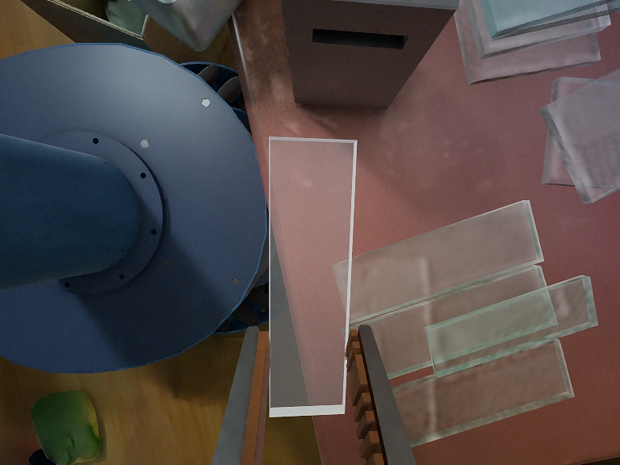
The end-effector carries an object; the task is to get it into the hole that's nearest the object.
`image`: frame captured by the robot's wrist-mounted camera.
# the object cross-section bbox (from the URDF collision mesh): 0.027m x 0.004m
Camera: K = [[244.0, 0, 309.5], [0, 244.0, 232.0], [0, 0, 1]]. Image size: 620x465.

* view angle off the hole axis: 55°
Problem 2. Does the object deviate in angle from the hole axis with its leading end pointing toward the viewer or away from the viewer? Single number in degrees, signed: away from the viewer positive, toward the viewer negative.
-5
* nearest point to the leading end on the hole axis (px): [349, 142]
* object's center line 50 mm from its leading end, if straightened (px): [300, 296]
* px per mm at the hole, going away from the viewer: 2.5
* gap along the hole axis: 31 mm
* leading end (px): [313, 139]
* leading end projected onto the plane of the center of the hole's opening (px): [321, 37]
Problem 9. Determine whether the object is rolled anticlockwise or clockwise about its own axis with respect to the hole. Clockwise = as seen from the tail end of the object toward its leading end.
clockwise
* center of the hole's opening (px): [358, 39]
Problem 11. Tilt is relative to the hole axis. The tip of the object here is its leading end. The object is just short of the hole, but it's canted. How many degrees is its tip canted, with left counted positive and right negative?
+3°
